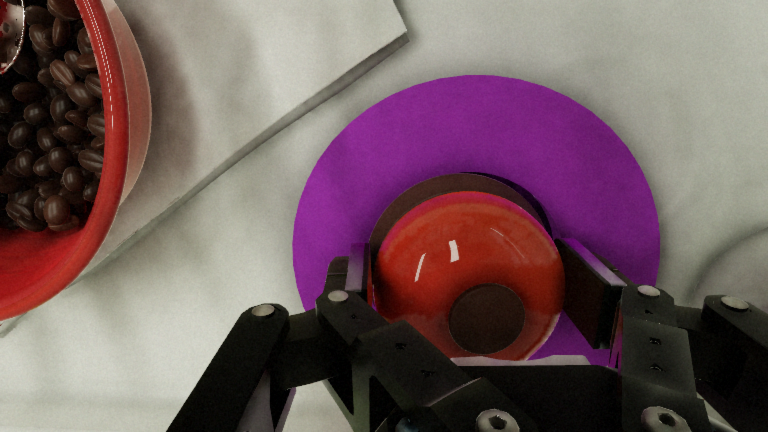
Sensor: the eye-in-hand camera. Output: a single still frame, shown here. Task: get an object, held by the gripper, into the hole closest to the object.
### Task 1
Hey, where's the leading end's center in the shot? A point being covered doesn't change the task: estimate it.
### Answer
(455, 264)

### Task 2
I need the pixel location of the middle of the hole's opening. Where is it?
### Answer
(467, 263)

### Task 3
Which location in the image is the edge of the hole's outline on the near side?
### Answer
(452, 173)

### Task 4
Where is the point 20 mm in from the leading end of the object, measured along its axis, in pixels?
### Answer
(467, 285)

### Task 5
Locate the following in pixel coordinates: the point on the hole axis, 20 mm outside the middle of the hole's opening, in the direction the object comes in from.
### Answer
(471, 283)

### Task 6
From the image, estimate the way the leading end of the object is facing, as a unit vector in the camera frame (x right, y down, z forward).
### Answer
[-0.04, -0.26, 0.97]

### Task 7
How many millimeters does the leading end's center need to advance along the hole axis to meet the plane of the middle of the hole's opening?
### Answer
4.1 mm

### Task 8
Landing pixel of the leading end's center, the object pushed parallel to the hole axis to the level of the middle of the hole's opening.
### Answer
(455, 260)

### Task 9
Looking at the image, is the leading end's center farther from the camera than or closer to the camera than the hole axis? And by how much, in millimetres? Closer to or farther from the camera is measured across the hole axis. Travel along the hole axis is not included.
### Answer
2.1 mm closer

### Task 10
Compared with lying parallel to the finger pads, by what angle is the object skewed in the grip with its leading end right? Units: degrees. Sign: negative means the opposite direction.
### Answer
-1

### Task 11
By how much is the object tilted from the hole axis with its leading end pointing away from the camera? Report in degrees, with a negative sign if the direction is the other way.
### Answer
-2

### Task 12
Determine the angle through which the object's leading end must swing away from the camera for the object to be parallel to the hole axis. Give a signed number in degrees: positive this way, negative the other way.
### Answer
2

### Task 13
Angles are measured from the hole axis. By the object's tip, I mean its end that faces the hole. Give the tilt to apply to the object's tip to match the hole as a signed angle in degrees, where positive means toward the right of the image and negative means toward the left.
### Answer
+8°

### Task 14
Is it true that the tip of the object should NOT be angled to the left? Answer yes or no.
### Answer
yes

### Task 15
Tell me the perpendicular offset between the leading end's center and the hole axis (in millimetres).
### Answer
4.9
